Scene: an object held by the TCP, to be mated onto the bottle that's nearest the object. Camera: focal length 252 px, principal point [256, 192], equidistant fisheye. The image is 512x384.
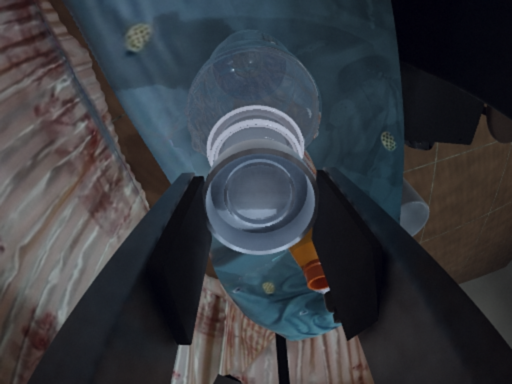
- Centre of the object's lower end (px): [259, 189]
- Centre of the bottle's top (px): [257, 172]
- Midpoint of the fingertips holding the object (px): [260, 207]
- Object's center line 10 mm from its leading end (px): [260, 203]
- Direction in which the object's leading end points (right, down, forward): [-0.03, -0.41, 0.91]
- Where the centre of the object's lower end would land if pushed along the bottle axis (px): [257, 172]
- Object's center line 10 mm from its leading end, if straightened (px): [260, 210]

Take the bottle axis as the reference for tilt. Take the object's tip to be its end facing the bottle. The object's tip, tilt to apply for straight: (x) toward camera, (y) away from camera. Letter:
x

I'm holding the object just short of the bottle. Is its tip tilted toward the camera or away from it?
Away from the camera.
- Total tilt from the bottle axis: 14.3°
